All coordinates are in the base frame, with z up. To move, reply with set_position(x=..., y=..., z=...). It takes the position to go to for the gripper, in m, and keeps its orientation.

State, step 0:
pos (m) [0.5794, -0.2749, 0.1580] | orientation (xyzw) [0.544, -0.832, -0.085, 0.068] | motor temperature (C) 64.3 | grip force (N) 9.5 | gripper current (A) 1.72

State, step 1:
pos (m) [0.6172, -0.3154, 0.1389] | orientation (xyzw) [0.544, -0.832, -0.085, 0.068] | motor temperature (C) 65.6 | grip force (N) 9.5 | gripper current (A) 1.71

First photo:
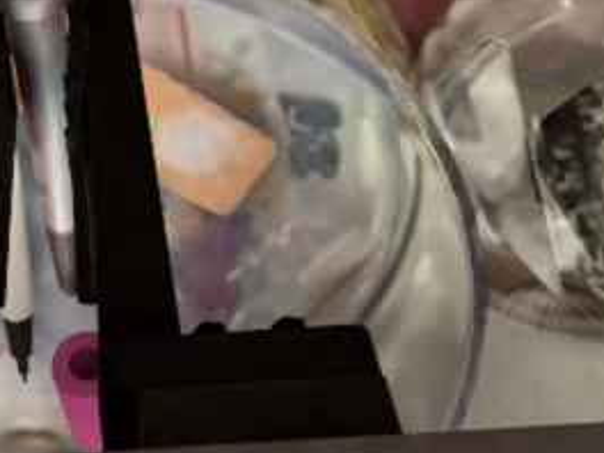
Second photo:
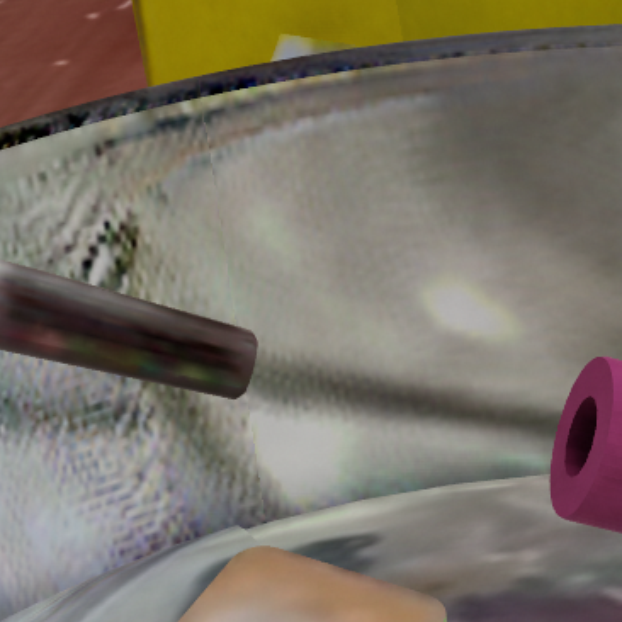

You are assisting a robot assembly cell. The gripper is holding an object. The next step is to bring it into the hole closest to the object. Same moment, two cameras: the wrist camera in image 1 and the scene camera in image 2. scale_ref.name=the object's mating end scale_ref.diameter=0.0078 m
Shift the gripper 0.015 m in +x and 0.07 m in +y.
set_position(x=0.6322, y=-0.2454, z=0.1389)
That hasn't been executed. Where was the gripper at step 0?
[0.5794, -0.2749, 0.1580]
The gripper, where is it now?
[0.6172, -0.3154, 0.1389]
